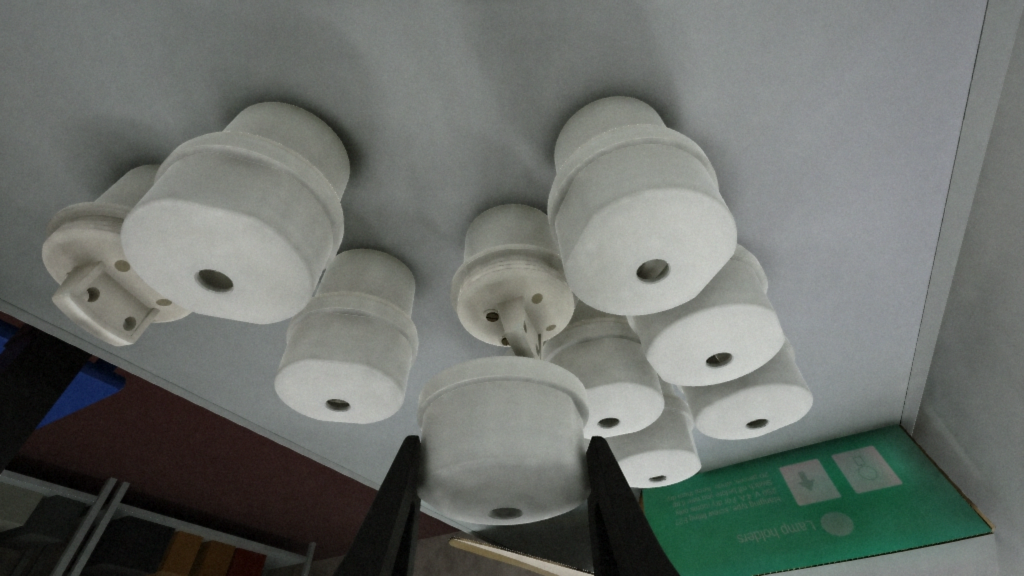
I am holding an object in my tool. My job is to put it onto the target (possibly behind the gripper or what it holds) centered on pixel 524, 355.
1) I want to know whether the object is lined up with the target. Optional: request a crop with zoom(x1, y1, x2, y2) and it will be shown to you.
zoom(380, 310, 640, 570)
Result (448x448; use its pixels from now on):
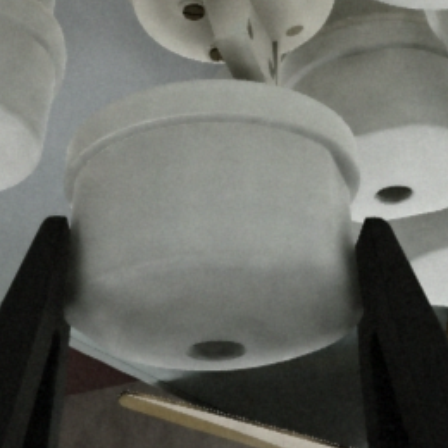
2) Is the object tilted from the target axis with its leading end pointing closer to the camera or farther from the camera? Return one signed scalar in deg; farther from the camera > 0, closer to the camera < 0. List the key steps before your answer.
If it were straight, the object would be seen about 60° from end-on
It's seen about 61° from end-on
Its rear end leans 61 - 60 = 1° farther from the camera, so its leading end points closer to the camera
Answer: -1
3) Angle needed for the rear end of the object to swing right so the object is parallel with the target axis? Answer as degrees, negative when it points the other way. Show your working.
Leading end at [212, 161]
30 mm back along its center line: [216, 342]
If it were straight, that would be at [215, 342]
The difference has a component of 0.9 px right
At about 6.7 px/mm, that's 0.9 / 6.7 = 0.1 mm
Its rear end leans asin(0.1 / 30) = 0° that way
Answer: 0
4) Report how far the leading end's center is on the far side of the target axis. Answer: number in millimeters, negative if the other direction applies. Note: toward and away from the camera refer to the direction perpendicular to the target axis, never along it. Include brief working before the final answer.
Leading end at [212, 161], target at [248, 78]
Gap along the axis ≈ 18.3 mm
Pushed straight on, it lands at [211, 76]
Its miss has a component of 3.3 px closer to the camera
Scale that way ≈ 3.06 px/mm
Offset = 3.3 / 3.06 = 1.1 mm
Answer: -1.1
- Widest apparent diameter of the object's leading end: 289 px
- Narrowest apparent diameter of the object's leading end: 146 px
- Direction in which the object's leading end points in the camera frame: [-0.03, -0.72, 0.69]
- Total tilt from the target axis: 1°
